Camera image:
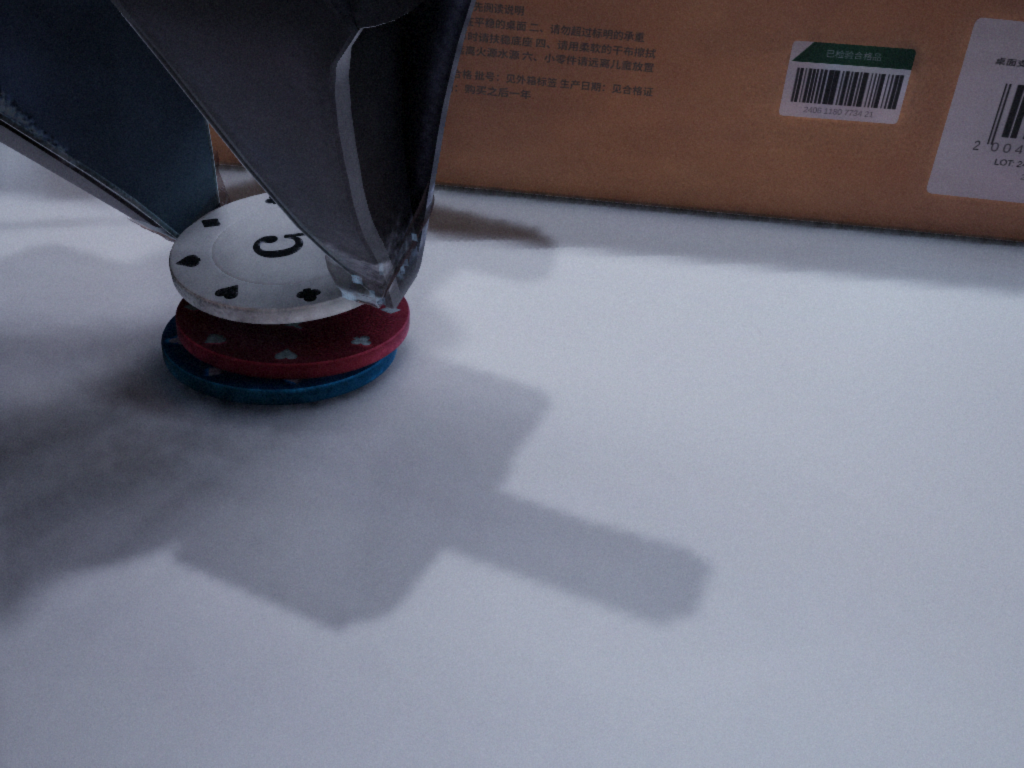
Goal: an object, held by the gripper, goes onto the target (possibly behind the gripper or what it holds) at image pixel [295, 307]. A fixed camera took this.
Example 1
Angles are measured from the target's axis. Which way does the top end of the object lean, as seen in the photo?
Left

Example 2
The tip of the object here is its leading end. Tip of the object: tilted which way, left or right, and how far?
6° to the right

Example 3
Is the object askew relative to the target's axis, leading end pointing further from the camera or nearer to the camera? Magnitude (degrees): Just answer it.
Further, 7°

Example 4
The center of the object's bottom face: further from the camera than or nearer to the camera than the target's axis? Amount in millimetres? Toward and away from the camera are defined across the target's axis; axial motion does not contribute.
Further, 0.4 mm
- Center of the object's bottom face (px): [293, 258]
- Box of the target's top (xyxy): [175, 261, 409, 363]
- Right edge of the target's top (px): [410, 304]
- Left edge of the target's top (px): [174, 310]
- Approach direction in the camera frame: [-0.07, 0.86, 0.51]
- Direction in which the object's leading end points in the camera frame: [0.00, 0.78, 0.62]

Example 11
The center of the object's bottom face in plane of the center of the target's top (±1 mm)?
No
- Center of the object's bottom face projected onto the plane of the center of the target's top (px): [295, 306]
